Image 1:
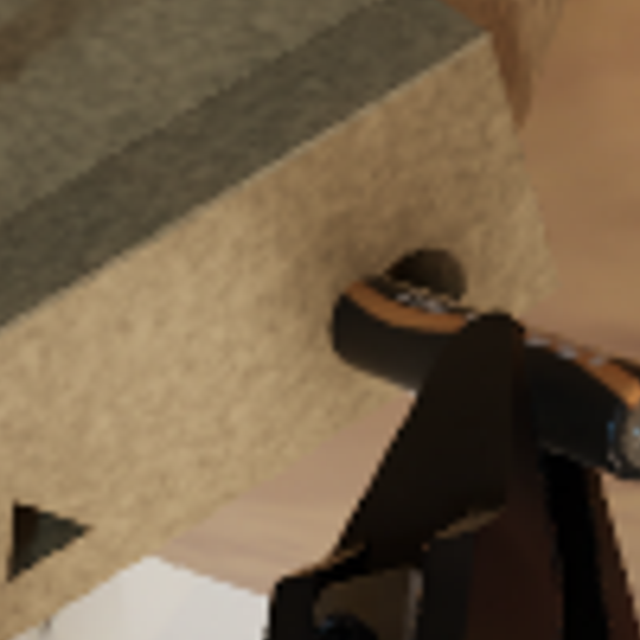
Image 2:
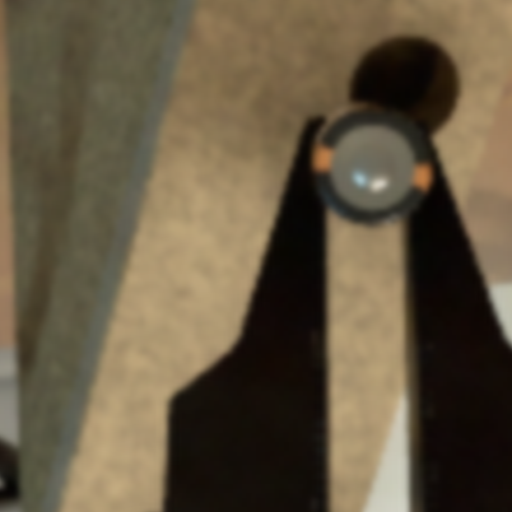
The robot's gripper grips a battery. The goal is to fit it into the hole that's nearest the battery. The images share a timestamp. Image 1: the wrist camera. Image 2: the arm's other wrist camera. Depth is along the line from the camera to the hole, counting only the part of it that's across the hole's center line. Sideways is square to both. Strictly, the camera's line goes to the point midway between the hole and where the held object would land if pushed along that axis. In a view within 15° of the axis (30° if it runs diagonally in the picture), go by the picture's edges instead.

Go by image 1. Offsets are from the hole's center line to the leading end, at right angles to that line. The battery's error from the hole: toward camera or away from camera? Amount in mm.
Toward camera, 6.3 mm.
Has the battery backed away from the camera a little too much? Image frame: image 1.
No
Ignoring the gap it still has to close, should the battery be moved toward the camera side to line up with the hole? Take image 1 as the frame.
No
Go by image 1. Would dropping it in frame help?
No
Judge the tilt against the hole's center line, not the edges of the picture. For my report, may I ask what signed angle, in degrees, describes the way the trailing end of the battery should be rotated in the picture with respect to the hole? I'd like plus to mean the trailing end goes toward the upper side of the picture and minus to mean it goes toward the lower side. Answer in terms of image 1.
-15°
